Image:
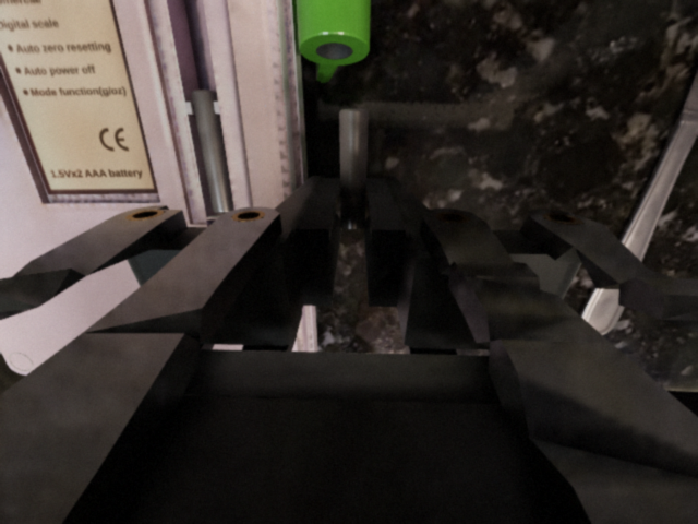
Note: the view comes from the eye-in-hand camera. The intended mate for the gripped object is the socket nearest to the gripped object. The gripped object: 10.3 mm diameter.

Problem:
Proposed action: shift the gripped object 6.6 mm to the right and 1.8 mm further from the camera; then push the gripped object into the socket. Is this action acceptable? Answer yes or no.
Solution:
No. That move goes the wrong way. Swing the gripped object's back end 7 degrees nearer to the camera, pivoting on its leading end. Shift the gripped object 6.6 mm to the left and 1.8 mm further from the camera. Then push it straight in.

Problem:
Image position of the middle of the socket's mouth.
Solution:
(334, 51)

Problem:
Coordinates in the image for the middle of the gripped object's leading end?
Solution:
(353, 109)

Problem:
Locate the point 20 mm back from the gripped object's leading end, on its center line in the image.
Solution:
(353, 169)

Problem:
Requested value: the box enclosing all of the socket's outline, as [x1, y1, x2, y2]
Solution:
[317, 43, 350, 58]

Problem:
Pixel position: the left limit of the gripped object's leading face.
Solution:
(339, 109)

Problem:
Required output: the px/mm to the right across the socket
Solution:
2.9

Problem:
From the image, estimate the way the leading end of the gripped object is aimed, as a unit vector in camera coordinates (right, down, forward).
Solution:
[0.00, -0.90, -0.43]

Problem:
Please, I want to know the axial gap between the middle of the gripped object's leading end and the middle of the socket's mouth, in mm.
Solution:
17.7

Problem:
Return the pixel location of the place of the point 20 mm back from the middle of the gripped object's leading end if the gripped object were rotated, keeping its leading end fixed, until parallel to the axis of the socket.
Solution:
(353, 169)

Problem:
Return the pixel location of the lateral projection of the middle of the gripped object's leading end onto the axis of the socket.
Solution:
(335, 110)

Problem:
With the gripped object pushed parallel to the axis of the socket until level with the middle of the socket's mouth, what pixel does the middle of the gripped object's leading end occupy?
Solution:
(354, 49)
